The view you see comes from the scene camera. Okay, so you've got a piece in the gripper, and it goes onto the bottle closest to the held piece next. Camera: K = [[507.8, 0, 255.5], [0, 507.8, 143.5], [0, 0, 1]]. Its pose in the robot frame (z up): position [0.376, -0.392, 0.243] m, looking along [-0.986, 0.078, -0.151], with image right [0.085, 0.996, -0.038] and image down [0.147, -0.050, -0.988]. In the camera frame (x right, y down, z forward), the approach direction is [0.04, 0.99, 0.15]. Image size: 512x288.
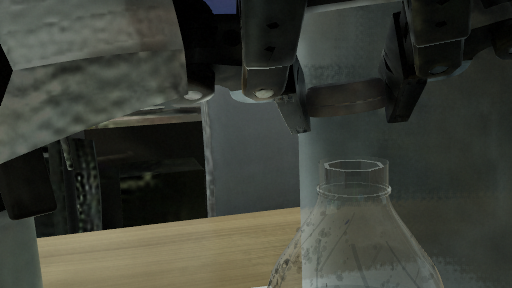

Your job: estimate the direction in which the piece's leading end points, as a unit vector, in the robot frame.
[0.02, 0.11, -0.99]
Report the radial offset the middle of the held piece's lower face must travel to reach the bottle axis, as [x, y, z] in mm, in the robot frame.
[-1.7, 2.4, 0.0]
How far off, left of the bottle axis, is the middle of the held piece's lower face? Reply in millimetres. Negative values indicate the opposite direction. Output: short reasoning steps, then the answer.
Leading end at [347, 110], bottle at [353, 165]
Gap along the axis ≈ 19.1 mm
Pushed straight on, it lands at [347, 166]
Its miss has a component of 5.5 px left
Scale that way ≈ 2.95 px/mm
Offset = 5.5 / 2.95 = 1.9 mm
Final answer: +1.9
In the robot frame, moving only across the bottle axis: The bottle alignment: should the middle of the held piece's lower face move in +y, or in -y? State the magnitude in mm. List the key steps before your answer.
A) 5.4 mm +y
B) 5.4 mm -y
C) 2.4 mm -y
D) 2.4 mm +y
Move right ≈ 1.9 mm, along [0.26, 0.97, 0.00]
Move away from the camera ≈ 2.3 mm, along [-0.97, 0.26, 0.00]
y: 1.9 × 0.97 + 2.3 × 0.26 = 2.4 mm
Final answer: D
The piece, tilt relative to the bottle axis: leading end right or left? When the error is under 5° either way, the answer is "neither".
right
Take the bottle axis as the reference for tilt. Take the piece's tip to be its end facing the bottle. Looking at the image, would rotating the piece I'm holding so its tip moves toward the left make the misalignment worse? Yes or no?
No
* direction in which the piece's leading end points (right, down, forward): [0.15, 0.98, 0.14]
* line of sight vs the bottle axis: 79°
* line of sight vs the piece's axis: 84°
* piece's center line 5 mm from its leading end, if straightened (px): [346, 96]
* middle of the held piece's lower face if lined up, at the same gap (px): [352, 110]
